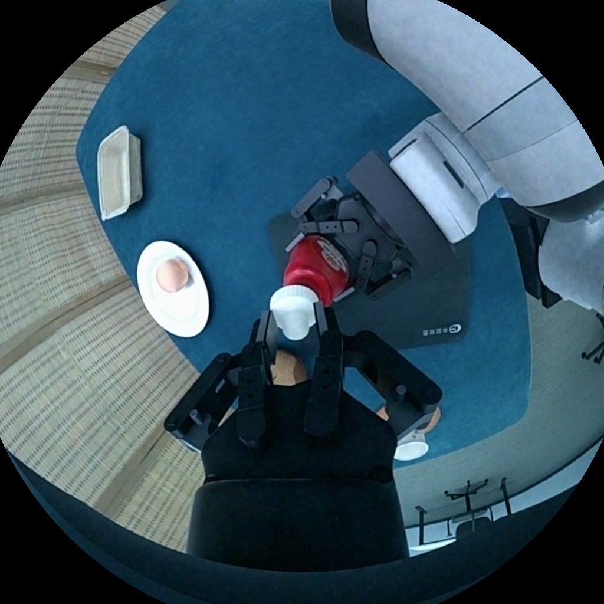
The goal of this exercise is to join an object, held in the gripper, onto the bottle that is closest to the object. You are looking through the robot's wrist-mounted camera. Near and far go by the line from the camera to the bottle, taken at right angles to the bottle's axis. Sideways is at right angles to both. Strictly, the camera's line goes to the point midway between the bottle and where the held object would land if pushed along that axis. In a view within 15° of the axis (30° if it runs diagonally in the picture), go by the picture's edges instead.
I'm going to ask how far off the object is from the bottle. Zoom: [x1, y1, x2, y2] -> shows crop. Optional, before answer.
[250, 250, 350, 350]
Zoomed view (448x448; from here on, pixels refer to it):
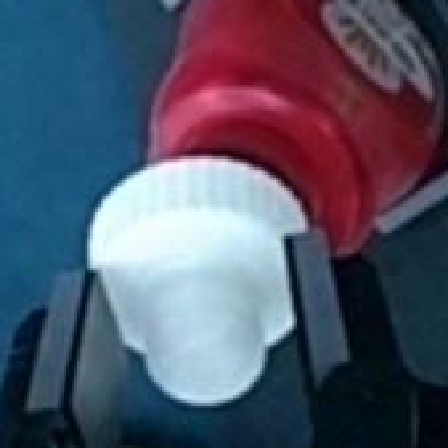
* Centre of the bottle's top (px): (234, 213)
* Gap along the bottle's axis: 13 mm

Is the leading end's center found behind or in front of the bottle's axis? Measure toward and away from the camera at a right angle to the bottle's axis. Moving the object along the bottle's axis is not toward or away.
Behind

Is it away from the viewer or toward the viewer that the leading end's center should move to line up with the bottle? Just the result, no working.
Toward
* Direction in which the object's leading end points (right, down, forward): [-0.06, -0.68, 0.73]

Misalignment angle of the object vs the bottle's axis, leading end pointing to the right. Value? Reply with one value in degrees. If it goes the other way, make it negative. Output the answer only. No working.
-23.1

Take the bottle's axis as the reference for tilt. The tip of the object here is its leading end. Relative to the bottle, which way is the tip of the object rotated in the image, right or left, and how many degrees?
Left, 23.1 degrees
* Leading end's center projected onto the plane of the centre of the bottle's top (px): (217, 213)

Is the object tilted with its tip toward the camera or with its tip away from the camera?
It's tilted 8.9° with its tip toward the camera.
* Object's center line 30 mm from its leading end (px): (206, 370)
